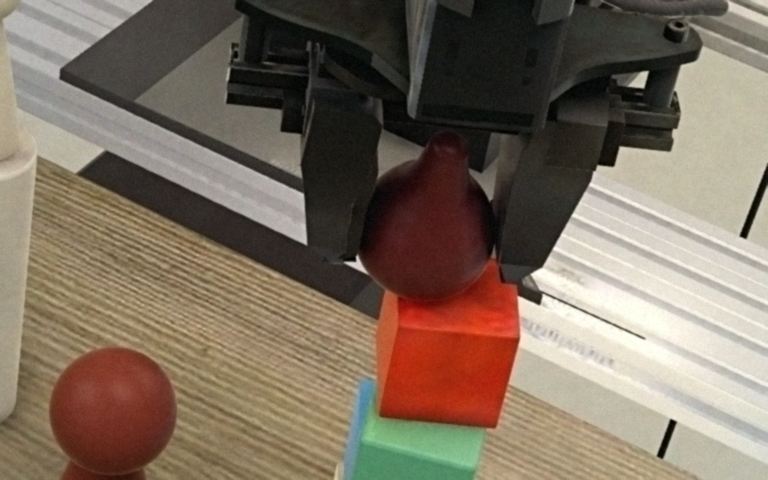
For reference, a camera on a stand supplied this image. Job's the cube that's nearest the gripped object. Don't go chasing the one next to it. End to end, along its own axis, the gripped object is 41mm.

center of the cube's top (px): [457, 289]
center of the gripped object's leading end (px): [417, 255]
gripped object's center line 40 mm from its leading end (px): [449, 142]
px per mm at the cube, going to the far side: 2.6
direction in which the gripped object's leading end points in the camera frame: [-0.17, 0.64, 0.75]
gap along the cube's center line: 4.6 mm
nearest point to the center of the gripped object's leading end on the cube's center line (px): [460, 275]
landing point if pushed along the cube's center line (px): [414, 270]
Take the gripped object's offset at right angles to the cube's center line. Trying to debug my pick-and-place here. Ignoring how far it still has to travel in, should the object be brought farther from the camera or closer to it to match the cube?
Closer
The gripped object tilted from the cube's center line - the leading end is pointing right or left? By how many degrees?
left, 2°
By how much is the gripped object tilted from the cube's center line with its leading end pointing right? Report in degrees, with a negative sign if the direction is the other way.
-2
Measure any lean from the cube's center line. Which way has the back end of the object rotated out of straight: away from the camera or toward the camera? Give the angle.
Toward the camera, 11°
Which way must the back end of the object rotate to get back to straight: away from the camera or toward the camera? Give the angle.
Away from the camera, 11°
